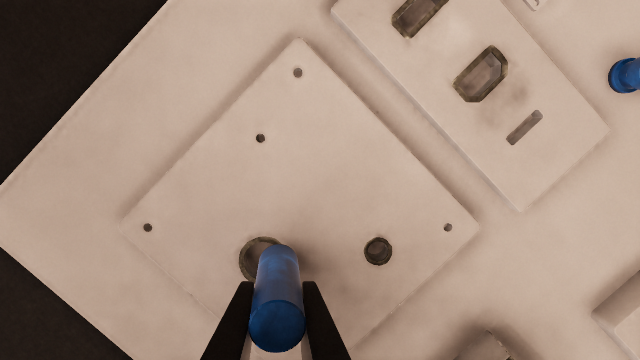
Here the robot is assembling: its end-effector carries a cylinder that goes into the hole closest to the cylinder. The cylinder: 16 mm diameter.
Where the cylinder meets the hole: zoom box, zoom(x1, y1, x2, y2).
zoom(210, 190, 360, 340)
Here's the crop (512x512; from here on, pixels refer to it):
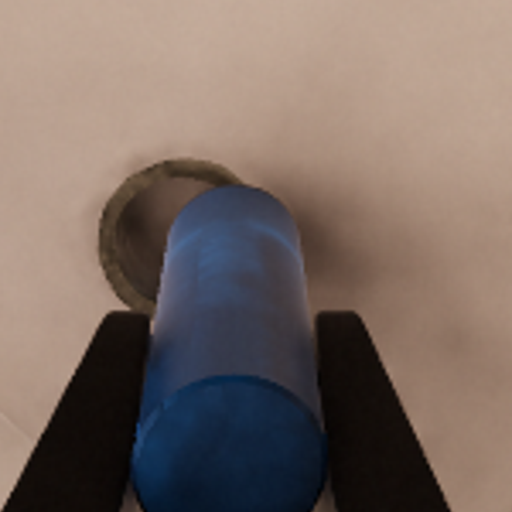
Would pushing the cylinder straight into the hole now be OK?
No. Swing the cylinder's rear end 5° left, pivoting on its leading end. Move the cylinder 6.2 mm left and 3.9 mm to the far side. Then guide it straight in.
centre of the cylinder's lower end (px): (233, 246)
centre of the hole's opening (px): (181, 243)
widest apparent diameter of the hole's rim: 137 px
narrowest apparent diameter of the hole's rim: 129 px
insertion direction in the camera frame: [-0.02, -0.14, 0.99]
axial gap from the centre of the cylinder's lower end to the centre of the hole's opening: 5.4 mm
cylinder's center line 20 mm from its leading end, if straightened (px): (214, 316)
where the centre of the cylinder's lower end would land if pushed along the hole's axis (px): (238, 230)
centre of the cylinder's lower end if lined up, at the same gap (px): (175, 259)
